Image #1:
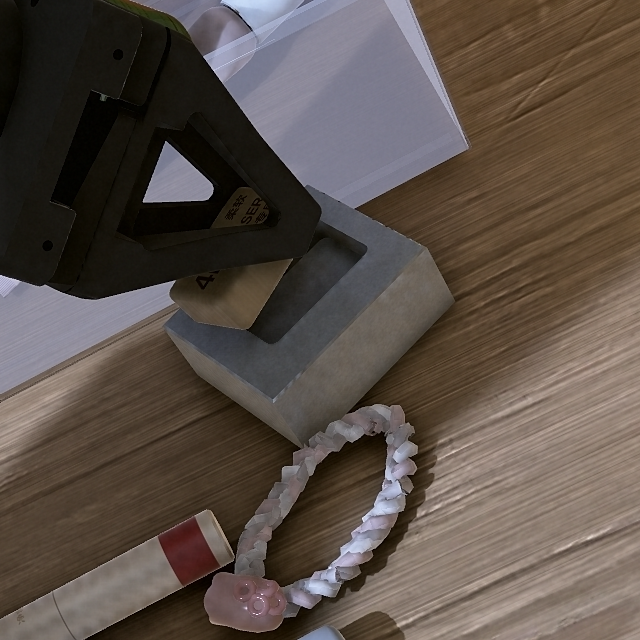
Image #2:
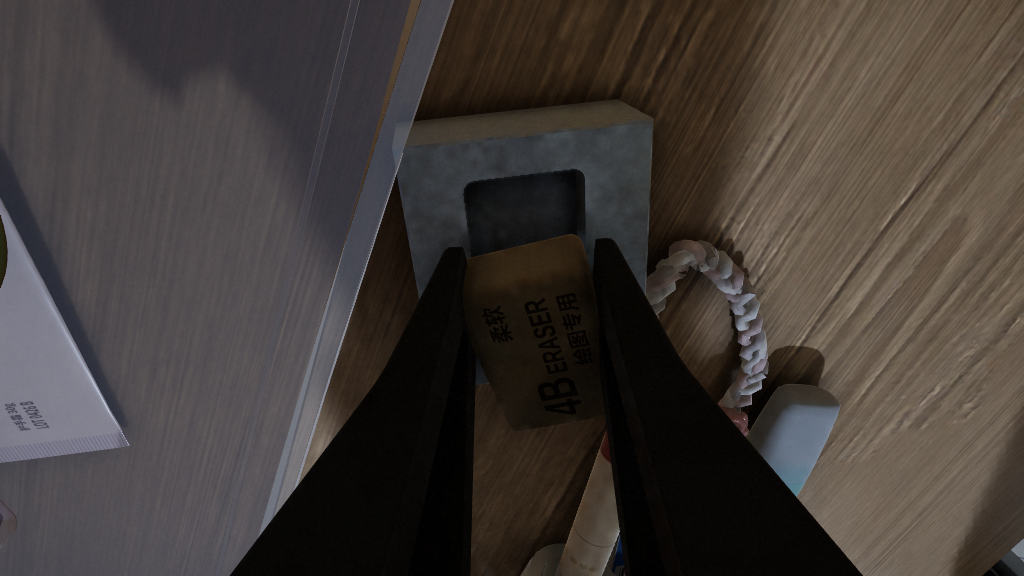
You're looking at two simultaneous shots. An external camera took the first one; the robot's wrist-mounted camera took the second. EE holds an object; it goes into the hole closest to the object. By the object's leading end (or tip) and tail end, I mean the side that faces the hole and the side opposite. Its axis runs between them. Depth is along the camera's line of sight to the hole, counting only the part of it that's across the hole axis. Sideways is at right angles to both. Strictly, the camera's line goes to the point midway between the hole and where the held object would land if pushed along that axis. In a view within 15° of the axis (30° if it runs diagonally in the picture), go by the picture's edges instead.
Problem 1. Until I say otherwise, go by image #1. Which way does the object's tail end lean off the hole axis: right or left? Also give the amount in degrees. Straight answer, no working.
11° left
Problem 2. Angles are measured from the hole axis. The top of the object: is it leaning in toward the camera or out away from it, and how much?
Out away from the camera, 8 degrees
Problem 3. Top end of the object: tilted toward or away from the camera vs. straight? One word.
away
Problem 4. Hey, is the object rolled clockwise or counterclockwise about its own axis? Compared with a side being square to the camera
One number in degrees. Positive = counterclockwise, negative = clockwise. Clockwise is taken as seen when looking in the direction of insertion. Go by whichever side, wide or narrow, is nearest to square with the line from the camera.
23
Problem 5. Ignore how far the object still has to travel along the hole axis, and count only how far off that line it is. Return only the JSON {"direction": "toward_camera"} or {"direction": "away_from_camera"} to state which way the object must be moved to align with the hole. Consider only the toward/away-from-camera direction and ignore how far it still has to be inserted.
{"direction": "away_from_camera"}
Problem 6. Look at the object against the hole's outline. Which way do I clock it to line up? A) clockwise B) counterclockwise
A
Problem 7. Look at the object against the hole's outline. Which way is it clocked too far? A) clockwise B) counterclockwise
B
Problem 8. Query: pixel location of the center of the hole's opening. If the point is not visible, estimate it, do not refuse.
(293,279)
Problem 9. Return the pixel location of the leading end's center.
(257,271)
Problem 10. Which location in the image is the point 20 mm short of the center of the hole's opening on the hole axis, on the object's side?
(265,233)
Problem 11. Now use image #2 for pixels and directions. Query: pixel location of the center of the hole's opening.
(529,261)
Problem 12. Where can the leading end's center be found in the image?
(542,317)
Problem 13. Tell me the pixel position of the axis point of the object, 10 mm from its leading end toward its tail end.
(543,349)
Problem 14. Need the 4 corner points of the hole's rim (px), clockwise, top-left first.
(461,182), (584,167), (587,327), (481,343)
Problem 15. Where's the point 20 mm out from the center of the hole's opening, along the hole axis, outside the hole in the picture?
(547,304)
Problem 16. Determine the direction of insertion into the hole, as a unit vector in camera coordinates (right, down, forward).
[-0.15, -0.47, 0.87]
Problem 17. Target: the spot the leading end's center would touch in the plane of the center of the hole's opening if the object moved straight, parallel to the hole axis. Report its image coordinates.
(532,291)
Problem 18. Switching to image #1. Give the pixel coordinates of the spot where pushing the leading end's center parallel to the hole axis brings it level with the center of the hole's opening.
(274,298)
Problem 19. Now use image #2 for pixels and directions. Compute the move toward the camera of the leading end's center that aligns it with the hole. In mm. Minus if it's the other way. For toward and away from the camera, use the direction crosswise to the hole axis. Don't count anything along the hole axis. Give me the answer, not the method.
8
